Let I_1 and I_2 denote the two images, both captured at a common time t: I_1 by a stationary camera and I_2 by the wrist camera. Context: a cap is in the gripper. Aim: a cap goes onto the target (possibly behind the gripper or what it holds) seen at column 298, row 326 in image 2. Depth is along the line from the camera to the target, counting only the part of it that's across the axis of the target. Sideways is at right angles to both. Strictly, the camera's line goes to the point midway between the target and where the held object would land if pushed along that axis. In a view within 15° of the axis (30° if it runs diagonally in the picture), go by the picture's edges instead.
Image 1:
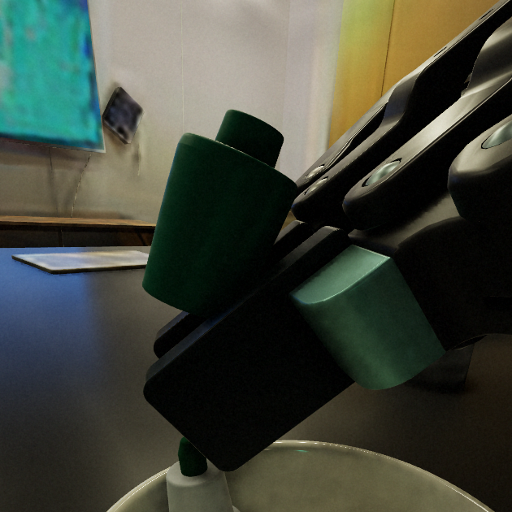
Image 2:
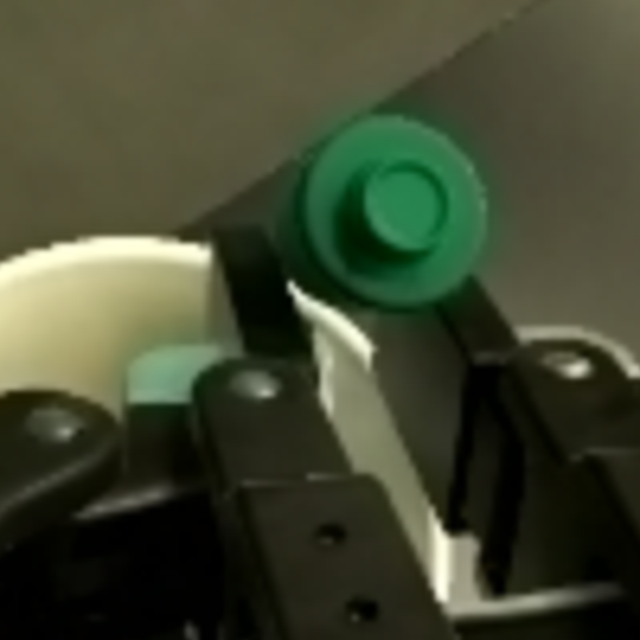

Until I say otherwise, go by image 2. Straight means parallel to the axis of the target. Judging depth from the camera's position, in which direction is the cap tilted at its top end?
Toward the camera's position
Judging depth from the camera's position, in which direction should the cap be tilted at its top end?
Away from the camera's position
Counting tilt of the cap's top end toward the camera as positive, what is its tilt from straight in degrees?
17°
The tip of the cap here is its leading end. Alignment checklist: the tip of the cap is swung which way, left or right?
left
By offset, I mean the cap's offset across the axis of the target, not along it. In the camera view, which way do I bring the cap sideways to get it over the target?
To the left
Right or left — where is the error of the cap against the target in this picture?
Right
